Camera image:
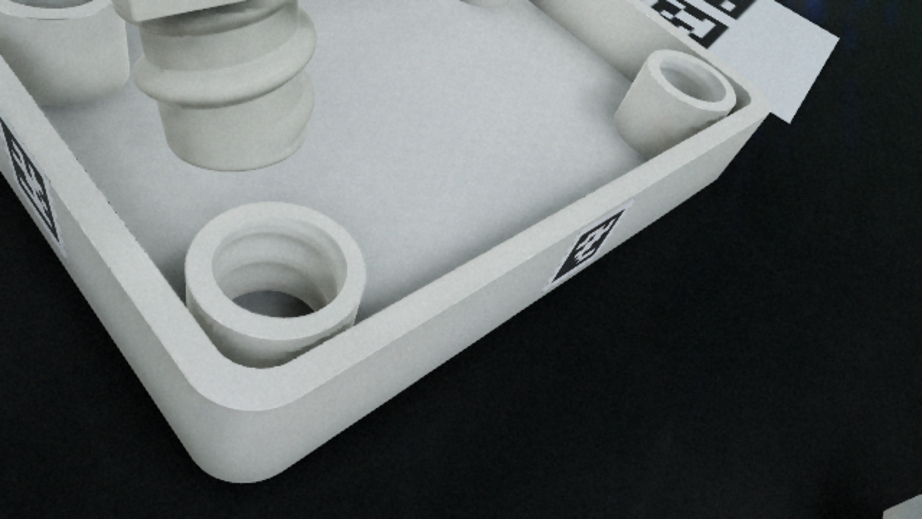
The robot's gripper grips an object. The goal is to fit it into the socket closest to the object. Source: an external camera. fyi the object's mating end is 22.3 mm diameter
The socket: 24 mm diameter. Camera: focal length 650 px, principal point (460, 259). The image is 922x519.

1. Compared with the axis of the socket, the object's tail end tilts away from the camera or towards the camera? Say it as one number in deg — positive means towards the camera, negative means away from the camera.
-9
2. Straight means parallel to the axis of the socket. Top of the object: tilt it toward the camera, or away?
Toward
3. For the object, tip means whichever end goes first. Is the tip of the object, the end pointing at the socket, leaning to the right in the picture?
Yes
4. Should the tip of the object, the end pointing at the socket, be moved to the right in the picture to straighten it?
No
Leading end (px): (239, 136)
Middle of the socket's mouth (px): (281, 264)
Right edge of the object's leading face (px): (308, 136)
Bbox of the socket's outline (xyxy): [212, 217, 346, 317]
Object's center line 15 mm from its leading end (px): (224, 40)
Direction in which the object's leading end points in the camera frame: [-0.09, 0.74, 0.67]
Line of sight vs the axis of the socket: 39 degrees
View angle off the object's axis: 59 degrees
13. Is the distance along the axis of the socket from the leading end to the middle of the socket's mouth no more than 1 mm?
No
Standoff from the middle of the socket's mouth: 30.5 mm
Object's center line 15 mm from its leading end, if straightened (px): (243, 51)
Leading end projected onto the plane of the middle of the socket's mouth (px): (234, 263)
